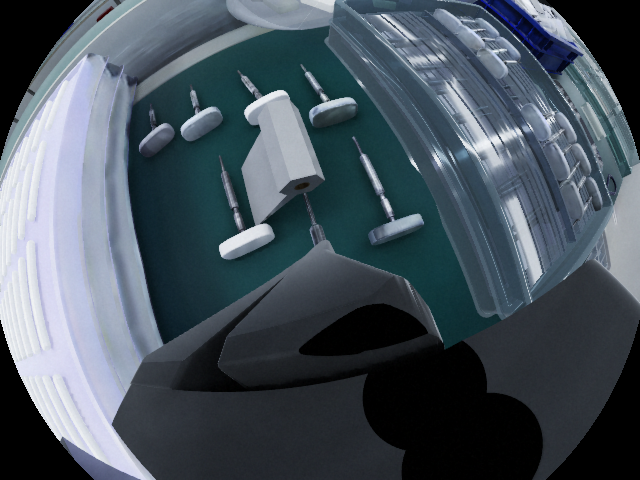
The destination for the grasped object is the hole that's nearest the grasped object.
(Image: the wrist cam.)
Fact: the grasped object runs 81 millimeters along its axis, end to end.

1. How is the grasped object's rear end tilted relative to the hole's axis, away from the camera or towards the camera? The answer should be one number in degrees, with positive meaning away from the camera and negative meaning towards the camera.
-12
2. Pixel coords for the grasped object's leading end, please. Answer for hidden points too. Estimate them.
[304, 193]
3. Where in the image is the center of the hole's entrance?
[302, 186]
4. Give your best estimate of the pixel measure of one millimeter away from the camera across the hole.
0.7
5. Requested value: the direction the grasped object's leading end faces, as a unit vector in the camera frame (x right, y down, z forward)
[-0.29, -0.90, 0.31]
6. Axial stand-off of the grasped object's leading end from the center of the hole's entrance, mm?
2.8 mm
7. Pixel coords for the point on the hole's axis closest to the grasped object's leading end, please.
[303, 191]
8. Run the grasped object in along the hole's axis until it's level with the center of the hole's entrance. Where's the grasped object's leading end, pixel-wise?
[302, 188]
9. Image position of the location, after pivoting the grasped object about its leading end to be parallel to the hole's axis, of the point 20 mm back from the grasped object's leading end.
[317, 231]
